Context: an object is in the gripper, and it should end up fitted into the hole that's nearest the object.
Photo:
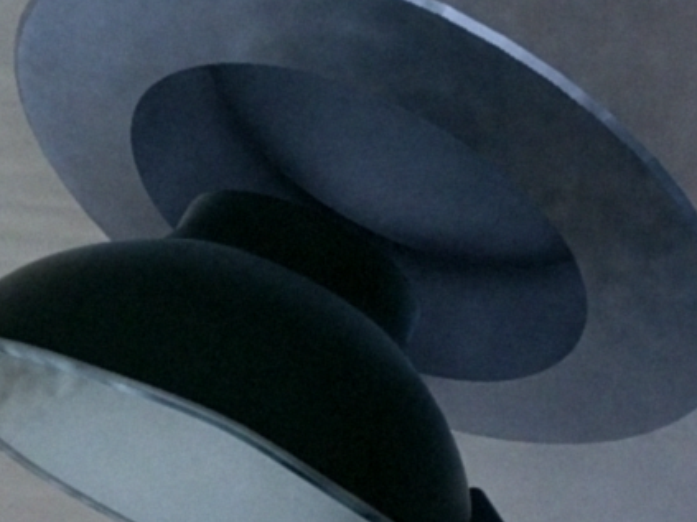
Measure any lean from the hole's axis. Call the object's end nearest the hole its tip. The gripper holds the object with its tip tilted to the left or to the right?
The tip is tilted to the left.
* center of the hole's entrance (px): (349, 241)
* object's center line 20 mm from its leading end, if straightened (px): (234, 392)
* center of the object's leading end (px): (301, 267)
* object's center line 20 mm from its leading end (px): (237, 397)
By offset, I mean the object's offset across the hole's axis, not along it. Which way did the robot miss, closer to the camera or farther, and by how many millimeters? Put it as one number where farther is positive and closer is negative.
+4.5 mm
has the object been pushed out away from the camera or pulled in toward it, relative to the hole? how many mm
pushed out away from the camera, 4.5 mm
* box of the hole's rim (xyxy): [131, 63, 586, 381]
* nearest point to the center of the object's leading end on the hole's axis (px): (335, 267)
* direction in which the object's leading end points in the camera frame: [0.40, -0.83, 0.39]
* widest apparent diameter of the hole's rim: 500 px
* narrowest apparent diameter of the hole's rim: 242 px
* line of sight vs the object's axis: 67°
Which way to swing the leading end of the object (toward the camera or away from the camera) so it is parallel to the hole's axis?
away
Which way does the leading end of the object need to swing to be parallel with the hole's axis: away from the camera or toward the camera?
away
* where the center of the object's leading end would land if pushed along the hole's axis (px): (315, 241)
